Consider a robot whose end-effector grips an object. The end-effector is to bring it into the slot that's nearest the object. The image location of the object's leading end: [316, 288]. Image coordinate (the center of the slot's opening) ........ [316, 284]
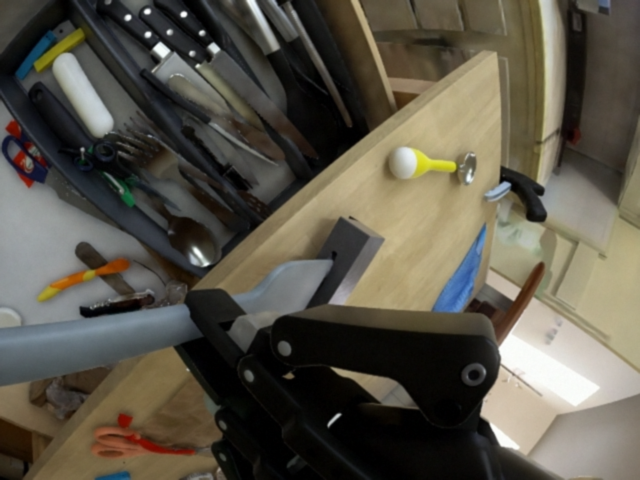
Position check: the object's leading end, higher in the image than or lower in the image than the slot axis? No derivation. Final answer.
Lower
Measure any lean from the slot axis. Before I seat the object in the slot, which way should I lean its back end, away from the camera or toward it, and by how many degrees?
Away from the camera, by 2 degrees.
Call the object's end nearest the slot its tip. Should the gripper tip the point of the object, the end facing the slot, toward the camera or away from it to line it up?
Toward the camera
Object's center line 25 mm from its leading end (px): [299, 293]
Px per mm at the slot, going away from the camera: 1.1
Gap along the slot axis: 1.7 mm
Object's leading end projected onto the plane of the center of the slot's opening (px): [317, 288]
